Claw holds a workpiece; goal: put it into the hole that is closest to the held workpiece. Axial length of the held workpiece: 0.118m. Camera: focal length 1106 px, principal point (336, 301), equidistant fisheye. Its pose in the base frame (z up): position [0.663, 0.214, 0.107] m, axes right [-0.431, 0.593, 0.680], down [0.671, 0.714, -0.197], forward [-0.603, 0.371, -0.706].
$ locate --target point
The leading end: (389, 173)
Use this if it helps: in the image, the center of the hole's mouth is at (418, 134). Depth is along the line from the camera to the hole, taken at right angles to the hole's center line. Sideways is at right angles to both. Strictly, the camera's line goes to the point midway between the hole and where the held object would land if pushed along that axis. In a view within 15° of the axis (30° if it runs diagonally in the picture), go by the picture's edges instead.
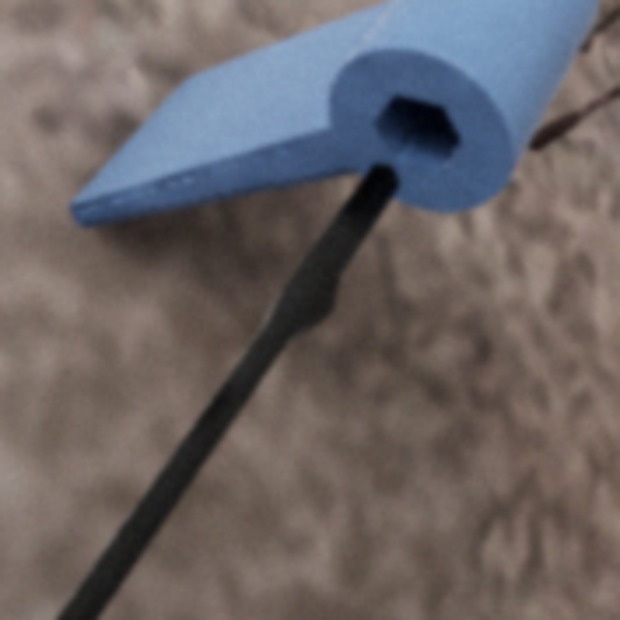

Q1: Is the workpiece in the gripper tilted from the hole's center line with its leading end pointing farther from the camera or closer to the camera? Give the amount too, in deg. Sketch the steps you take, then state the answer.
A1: If it were straight, the workpiece would be seen about 46° from end-on
It's seen about 42° from end-on
Its rear end leans 46 - 42 = 4° closer to the camera, so its leading end points farther from the camera
So: 4° farther
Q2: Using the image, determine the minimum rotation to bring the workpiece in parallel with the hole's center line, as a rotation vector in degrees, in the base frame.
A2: [0, 3, 3]
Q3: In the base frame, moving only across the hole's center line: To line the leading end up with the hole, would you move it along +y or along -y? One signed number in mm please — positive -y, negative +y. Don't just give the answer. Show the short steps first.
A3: Move right ≈ 0.2 mm, along [0.00, 0.90, 0.44]
Move farther from the camera ≈ -4.5 mm, along [0.00, 0.44, -0.90]
y: 0.2 × 0.9 + -4.5 × 0.44 = -1.8 mm
So: 1.8
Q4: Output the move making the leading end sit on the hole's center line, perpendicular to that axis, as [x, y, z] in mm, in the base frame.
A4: [0.0, -1.7, 4.1]
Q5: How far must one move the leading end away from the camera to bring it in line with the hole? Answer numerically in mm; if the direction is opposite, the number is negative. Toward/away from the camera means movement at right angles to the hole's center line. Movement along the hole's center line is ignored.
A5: -4.5
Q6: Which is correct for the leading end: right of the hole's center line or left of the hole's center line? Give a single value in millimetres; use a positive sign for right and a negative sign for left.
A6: -0.2
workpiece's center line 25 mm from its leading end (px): (276, 332)
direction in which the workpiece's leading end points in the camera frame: [0.42, -0.63, 0.65]
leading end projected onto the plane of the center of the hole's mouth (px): (398, 158)
